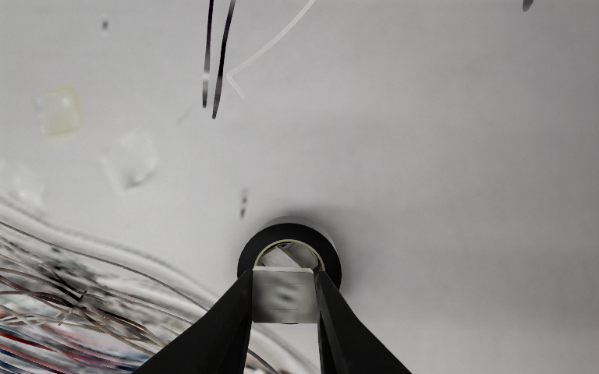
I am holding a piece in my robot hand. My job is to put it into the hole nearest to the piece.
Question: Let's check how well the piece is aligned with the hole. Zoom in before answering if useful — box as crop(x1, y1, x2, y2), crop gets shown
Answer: crop(210, 200, 370, 360)
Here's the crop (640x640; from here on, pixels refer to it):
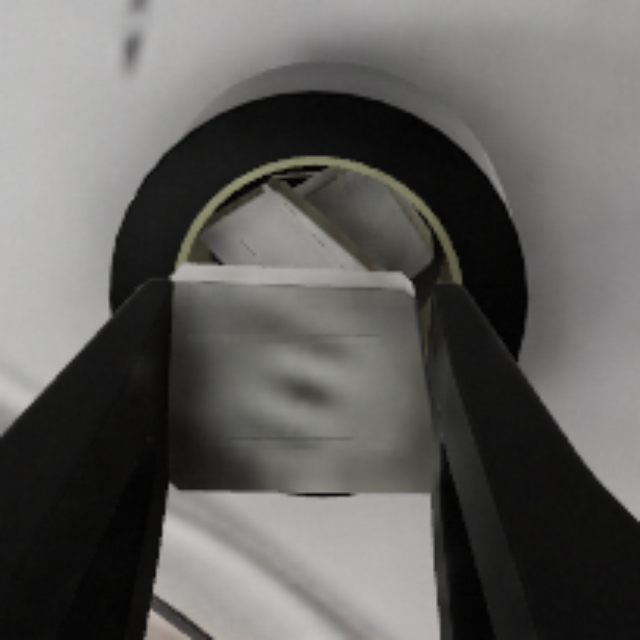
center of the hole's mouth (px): (317, 299)
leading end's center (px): (305, 361)
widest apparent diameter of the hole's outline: 274 px
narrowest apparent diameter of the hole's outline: 263 px
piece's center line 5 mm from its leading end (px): (303, 375)
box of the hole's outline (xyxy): [183, 164, 454, 428]
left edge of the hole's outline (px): (181, 277)
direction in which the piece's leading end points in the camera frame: [-0.01, 0.13, 0.99]
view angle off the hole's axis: 25°
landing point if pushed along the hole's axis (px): (320, 267)
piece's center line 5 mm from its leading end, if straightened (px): (301, 385)

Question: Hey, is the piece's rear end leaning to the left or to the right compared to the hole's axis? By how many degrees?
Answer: 0°

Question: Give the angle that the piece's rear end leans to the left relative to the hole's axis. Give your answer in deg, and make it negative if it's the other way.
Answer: 0

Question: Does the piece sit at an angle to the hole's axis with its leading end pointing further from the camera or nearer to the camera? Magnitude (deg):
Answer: 12° further

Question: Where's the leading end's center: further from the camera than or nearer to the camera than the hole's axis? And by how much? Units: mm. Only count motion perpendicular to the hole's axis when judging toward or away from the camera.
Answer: 4.5 mm nearer
